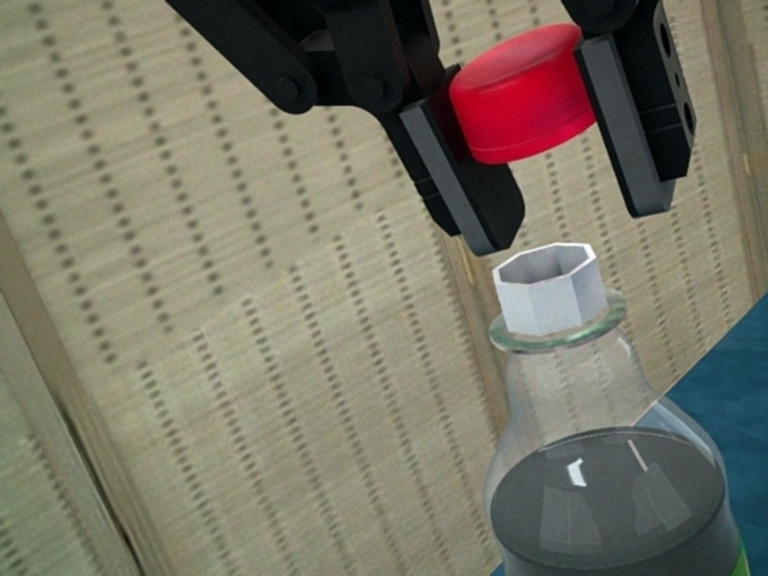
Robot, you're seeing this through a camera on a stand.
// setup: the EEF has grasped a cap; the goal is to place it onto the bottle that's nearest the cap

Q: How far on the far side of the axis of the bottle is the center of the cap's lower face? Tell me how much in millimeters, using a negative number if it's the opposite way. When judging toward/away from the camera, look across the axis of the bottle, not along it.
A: -11.9
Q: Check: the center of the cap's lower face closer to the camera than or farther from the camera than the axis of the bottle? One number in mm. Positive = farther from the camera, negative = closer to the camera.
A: -11.9
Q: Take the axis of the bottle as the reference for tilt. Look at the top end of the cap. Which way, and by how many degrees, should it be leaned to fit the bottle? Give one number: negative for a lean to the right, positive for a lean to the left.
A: -8.4°
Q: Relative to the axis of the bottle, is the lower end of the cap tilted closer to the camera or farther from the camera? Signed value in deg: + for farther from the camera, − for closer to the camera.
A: 7.1
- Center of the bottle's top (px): [542, 263]
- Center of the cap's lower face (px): [541, 124]
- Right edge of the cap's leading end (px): [613, 93]
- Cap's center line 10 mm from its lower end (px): [523, 81]
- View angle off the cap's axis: 71.0°
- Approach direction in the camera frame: [0.30, 0.90, 0.33]
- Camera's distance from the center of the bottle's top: 21.0 cm
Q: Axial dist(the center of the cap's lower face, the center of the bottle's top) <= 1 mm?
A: No
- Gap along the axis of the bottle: 34.1 mm
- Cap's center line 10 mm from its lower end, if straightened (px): [530, 77]
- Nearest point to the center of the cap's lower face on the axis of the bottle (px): [505, 123]
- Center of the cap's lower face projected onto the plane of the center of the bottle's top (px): [579, 274]
